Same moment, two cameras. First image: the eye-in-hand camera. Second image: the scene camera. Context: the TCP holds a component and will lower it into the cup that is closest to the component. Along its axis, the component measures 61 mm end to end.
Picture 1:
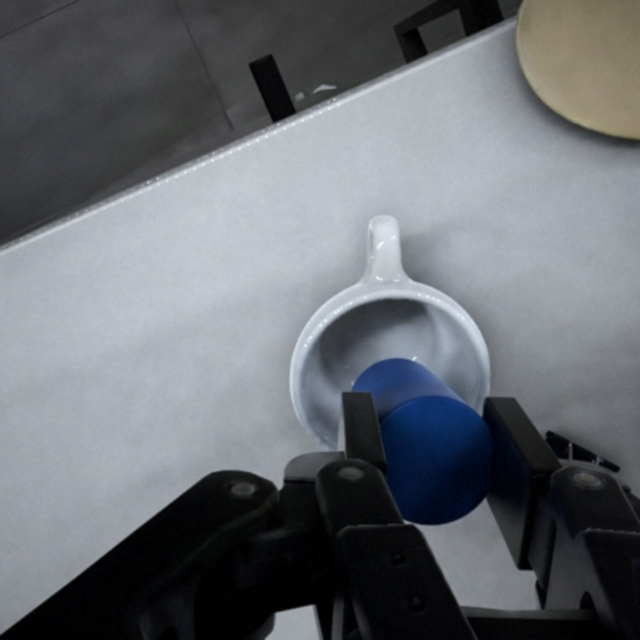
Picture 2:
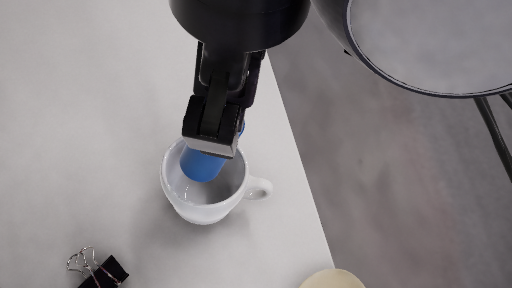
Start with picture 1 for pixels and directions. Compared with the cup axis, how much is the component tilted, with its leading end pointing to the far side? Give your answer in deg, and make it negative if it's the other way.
12
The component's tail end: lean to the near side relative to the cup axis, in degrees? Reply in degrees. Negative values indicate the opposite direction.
12
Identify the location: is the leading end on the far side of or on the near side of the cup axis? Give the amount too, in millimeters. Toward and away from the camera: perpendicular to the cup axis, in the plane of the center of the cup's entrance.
Far side, 4 mm
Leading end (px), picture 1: [396, 405]
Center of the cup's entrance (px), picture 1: [392, 386]
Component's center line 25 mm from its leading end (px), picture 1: [408, 424]
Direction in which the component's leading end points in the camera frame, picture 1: [-0.03, -0.09, 1.00]
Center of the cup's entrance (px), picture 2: [204, 168]
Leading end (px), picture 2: [199, 163]
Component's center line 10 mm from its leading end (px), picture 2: [203, 157]
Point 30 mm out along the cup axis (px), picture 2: [206, 146]
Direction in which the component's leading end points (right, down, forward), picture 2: [-0.30, 0.47, 0.83]
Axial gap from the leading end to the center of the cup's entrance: 6 mm
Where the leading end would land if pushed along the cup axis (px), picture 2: [199, 167]
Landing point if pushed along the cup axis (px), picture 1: [393, 397]
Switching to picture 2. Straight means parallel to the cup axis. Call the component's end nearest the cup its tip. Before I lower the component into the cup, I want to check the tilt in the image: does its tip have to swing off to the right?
Yes
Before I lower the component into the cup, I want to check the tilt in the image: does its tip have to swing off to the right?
Yes
